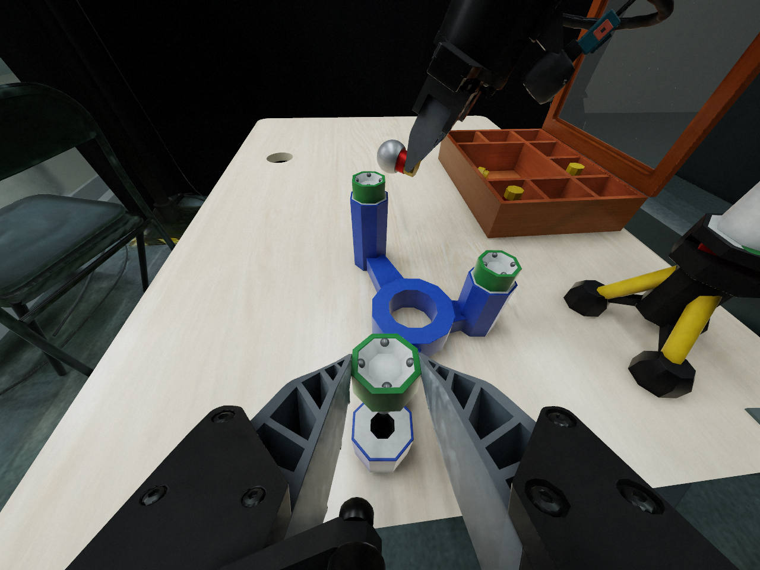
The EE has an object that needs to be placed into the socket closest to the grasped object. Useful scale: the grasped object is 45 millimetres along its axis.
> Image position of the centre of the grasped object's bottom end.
(383, 405)
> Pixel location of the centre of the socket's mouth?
(382, 425)
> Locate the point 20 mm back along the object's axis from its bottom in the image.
(384, 388)
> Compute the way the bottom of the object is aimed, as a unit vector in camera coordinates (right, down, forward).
[-0.01, 0.74, 0.67]
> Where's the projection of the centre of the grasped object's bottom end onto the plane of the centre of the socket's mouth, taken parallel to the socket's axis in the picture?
(382, 416)
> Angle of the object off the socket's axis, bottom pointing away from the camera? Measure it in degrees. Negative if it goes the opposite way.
-5
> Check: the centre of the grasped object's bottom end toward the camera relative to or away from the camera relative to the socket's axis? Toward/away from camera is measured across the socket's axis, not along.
Away
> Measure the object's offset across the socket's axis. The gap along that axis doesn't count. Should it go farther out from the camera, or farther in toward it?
Farther in toward the camera, 4.9 mm.
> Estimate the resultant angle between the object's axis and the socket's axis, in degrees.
5°
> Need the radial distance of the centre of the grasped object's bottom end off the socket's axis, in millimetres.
5.0 mm
